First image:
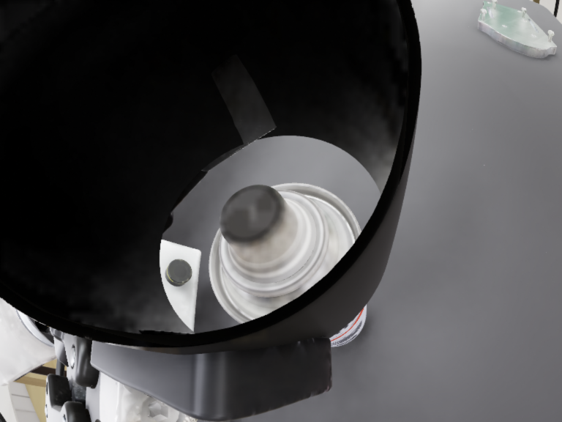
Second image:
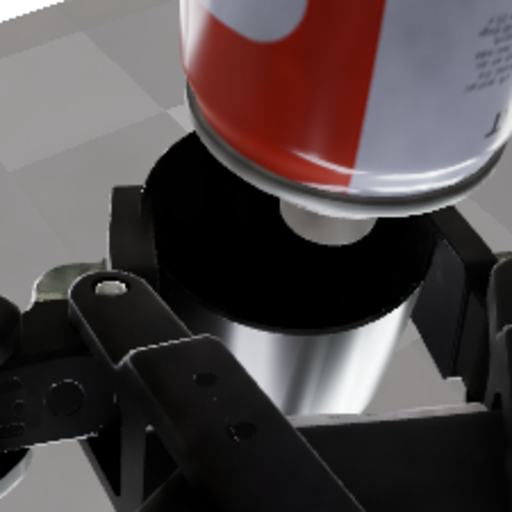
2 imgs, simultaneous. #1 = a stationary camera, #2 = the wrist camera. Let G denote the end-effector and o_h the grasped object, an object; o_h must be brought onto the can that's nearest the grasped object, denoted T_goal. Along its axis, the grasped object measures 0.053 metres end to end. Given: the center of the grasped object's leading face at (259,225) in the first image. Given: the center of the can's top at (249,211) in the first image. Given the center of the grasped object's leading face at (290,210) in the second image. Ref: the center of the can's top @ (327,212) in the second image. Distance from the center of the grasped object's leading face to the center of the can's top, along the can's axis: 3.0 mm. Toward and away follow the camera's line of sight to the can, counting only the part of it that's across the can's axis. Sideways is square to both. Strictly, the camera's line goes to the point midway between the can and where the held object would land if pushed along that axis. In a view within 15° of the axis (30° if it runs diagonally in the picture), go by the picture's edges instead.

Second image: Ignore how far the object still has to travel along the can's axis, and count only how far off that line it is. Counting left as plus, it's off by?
6 mm
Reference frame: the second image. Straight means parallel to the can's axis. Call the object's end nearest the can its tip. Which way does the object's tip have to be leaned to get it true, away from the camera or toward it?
Away
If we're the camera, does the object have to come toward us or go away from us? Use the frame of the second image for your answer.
toward us
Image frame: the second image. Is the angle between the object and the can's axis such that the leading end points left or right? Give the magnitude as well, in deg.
right, 1°
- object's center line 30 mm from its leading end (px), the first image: (180,113)
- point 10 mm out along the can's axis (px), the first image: (230,187)
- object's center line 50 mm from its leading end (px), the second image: (258,369)
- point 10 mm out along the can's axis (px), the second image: (319,252)
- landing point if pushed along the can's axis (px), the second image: (292,197)
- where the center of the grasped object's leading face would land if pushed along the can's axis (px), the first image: (264,231)
